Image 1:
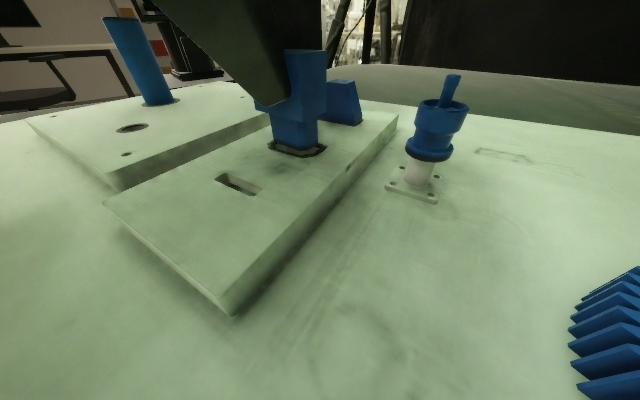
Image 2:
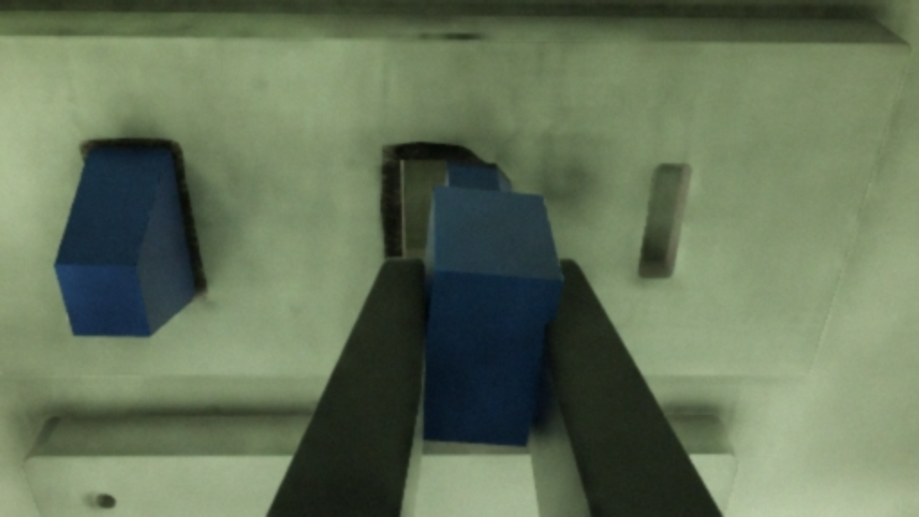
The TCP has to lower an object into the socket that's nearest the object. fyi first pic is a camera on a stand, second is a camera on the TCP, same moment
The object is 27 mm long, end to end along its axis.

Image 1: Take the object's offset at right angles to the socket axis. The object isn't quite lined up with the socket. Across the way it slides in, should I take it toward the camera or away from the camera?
away

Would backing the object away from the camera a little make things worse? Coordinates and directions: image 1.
No
